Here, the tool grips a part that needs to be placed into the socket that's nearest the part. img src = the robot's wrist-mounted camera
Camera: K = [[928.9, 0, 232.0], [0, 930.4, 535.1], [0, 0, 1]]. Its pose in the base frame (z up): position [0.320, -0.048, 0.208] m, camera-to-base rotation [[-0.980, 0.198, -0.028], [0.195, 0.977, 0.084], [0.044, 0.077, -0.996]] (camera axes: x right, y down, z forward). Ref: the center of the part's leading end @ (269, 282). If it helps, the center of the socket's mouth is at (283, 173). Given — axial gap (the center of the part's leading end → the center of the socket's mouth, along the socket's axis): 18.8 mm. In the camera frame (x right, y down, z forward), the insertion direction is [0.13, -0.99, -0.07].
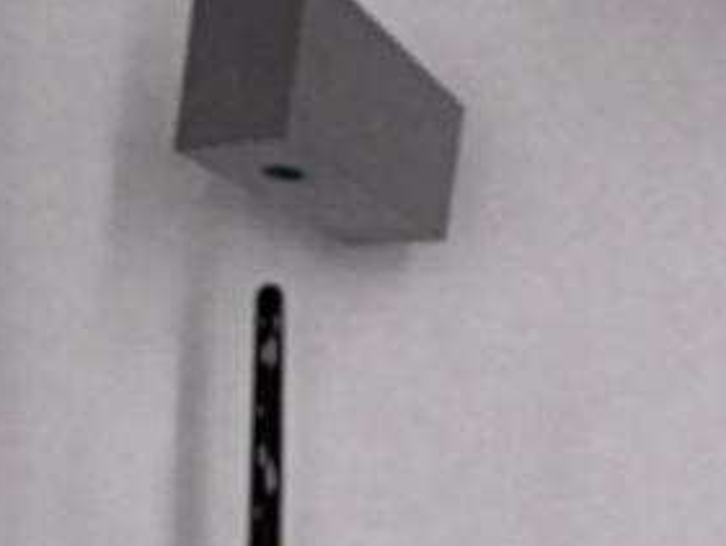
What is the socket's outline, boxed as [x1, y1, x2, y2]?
[263, 166, 303, 180]
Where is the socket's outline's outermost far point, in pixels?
(282, 179)
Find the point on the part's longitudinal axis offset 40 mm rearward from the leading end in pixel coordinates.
(266, 510)
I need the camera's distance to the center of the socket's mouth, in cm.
17.4 cm
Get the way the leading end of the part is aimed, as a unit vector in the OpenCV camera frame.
[0.01, -1.00, -0.09]
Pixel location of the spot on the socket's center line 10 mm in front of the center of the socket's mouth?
(275, 231)
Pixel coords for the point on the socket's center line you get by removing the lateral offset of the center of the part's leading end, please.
(268, 282)
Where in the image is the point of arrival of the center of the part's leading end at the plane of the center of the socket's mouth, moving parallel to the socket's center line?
(284, 174)
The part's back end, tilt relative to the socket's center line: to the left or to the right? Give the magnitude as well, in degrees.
right, 7 degrees
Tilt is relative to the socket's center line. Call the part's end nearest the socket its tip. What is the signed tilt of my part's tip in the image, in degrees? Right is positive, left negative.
-7°
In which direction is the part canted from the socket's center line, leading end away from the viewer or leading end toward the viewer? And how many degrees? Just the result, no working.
toward, 1 degree
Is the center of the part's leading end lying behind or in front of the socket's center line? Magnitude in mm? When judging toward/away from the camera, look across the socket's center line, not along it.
behind, 0.3 mm
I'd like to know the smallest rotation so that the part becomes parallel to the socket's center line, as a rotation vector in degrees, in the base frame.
[1, 0, -7]
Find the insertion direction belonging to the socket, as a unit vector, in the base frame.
[-0.33, -0.95, 0.00]
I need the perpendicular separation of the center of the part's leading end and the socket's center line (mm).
0.4 mm
